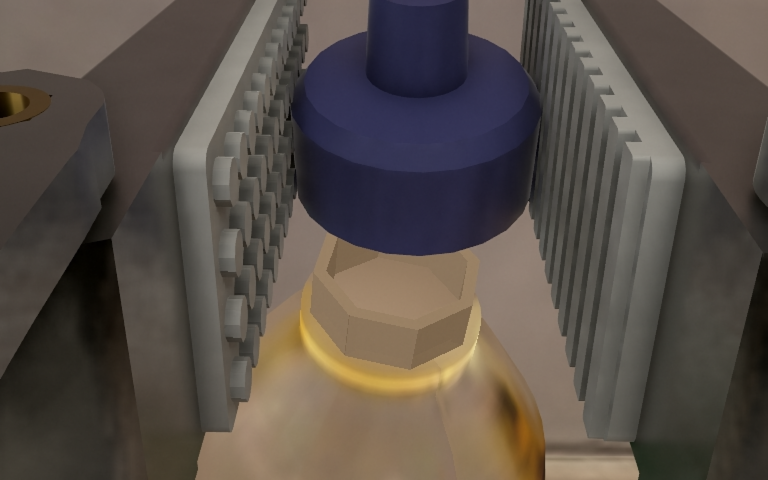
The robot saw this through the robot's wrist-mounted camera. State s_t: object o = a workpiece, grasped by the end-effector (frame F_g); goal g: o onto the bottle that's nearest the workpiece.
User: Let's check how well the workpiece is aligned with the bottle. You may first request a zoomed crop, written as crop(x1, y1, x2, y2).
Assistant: crop(190, 0, 660, 470)
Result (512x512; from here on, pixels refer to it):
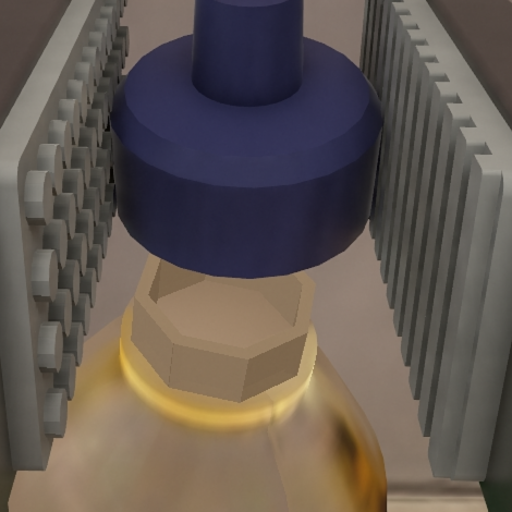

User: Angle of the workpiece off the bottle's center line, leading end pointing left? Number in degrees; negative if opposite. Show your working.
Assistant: Leading end at [243, 193]
20 mm back along its center line: [249, 4]
If it were straight, that would be at [273, 8]
The difference has a component of 24.3 px left
At about 11.86 px/mm, that's 24.3 / 11.86 = 2.0 mm
Its top leans asin(2.0 / 20) = 6° that way, so its leading end points right
=> -6

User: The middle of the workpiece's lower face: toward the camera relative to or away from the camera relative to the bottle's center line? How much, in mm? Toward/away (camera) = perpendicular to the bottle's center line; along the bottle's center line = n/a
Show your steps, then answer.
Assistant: Leading end at [243, 193], bottle at [227, 289]
Gap along the axis ≈ 13.3 mm
Pushed straight on, it lands at [227, 290]
Its miss has a component of 0.7 px toward the camera
Scale that way ≈ 6.48 px/mm
Offset = 0.7 / 6.48 = 0.1 mm
=> Toward, 0.1 mm

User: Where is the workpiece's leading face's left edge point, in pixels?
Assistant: [117, 183]

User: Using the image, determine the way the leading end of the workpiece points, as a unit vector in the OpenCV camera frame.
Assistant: [0.00, 0.75, 0.66]
